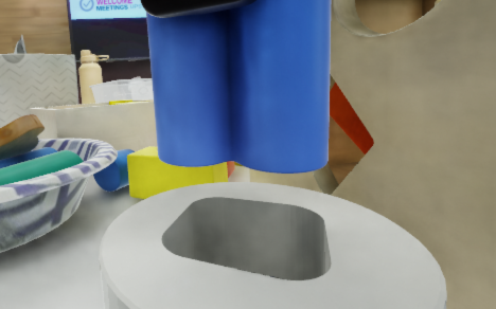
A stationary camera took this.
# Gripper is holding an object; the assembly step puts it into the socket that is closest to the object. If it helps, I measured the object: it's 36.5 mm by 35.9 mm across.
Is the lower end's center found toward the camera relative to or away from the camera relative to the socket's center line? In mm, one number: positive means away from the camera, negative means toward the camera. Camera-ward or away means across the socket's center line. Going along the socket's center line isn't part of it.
1
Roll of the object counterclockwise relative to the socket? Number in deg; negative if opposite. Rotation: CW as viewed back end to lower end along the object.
3
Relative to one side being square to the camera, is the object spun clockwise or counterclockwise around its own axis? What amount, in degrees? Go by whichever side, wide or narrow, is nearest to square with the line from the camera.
clockwise, 9 deg
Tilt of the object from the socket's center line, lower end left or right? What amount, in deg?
0 deg
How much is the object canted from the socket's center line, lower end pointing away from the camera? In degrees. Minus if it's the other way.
5
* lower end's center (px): [240, 145]
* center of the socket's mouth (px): [244, 226]
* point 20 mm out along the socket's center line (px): [241, 150]
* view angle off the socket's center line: 64 deg
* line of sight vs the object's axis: 74 deg
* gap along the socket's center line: 21 mm
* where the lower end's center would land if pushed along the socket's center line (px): [244, 225]
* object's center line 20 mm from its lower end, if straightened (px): [237, 66]
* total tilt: 5 deg
